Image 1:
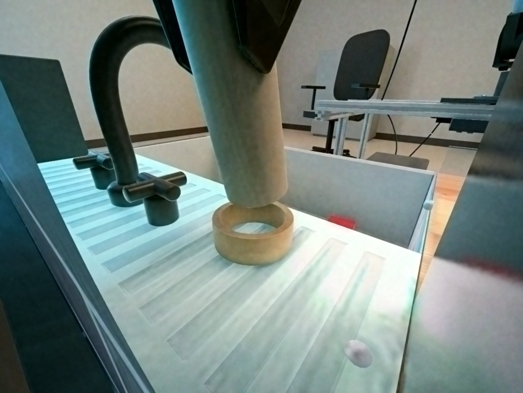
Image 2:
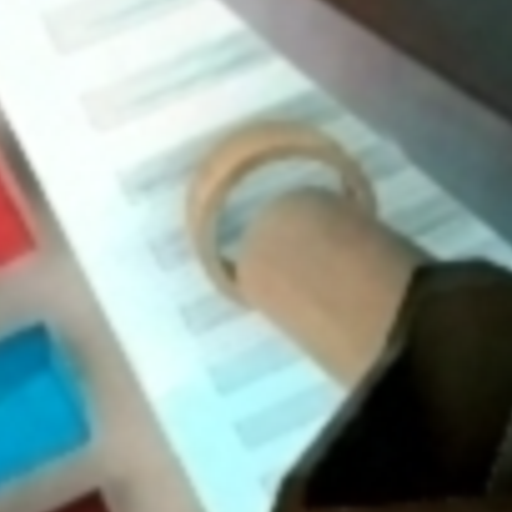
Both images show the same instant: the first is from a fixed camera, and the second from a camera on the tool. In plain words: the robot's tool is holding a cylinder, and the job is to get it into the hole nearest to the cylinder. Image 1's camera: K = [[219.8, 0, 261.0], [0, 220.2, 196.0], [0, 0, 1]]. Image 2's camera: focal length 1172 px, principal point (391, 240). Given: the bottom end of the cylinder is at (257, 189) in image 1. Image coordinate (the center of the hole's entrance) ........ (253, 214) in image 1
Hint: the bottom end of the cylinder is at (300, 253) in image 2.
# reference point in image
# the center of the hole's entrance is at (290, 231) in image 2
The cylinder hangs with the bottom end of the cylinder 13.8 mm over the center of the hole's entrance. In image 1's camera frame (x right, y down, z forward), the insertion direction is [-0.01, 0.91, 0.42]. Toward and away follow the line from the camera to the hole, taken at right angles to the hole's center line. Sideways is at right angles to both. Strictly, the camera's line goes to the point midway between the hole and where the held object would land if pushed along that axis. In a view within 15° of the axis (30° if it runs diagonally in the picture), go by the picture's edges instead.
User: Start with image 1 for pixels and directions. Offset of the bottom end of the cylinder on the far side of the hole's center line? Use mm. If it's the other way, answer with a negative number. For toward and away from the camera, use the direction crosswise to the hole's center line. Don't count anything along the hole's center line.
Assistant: -0.3
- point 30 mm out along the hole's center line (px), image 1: (253, 155)
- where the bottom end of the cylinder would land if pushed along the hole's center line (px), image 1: (257, 215)
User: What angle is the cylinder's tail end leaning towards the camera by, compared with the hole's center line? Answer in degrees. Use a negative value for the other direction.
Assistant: 8
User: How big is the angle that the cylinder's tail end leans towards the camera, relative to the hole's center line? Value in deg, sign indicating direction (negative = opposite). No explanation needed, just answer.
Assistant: 8
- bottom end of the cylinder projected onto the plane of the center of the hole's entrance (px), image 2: (283, 226)
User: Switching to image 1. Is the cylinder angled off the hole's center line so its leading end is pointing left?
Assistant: no
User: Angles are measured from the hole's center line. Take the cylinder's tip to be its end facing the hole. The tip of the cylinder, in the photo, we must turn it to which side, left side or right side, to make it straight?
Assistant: left
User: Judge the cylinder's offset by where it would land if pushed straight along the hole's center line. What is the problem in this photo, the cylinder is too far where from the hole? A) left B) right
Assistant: B
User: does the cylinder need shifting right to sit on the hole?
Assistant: no
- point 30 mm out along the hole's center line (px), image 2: (329, 293)
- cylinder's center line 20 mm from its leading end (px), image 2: (348, 290)
